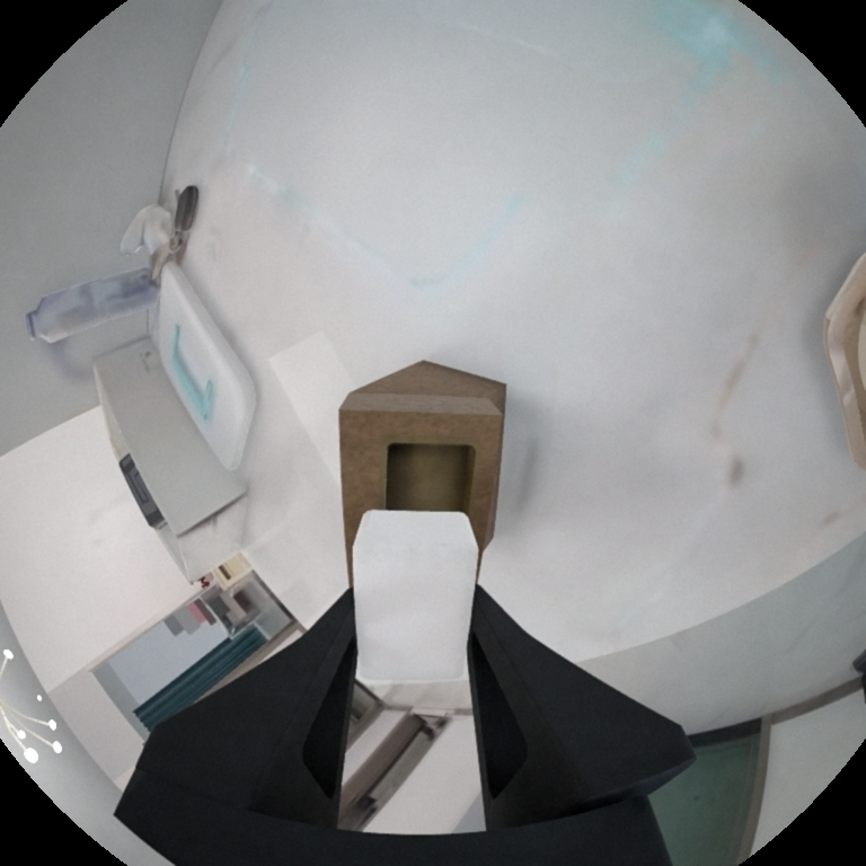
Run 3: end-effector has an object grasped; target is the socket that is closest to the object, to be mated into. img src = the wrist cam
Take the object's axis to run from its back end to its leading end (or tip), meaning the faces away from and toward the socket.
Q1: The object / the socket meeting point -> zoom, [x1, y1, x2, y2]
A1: [260, 390, 550, 680]
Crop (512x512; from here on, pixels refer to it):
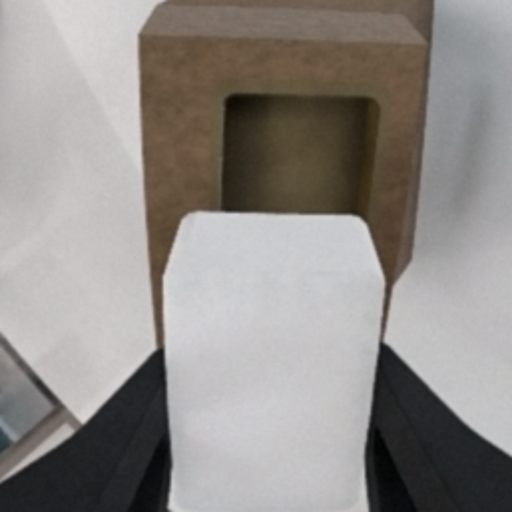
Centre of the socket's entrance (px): (293, 205)
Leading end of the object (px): (267, 338)
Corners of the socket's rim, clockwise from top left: (217, 92), (381, 97), (357, 296), (217, 295)
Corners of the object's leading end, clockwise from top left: (175, 207), (366, 212), (345, 438), (186, 435)
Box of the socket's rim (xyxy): [217, 92, 381, 296]
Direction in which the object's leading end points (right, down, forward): [-0.05, -0.18, 0.98]
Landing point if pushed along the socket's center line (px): (263, 229)
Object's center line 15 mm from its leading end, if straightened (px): (270, 395)
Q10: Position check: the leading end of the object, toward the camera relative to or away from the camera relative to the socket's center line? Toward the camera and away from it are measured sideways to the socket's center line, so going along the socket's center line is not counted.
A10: Away
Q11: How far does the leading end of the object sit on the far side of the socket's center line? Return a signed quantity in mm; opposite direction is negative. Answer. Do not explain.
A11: +6.3
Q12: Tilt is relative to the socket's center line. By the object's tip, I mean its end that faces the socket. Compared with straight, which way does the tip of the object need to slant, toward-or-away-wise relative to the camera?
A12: Toward the camera
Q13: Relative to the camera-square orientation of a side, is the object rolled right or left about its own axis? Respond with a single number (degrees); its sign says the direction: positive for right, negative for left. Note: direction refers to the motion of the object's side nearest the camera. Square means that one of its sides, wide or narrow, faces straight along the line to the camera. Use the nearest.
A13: +1
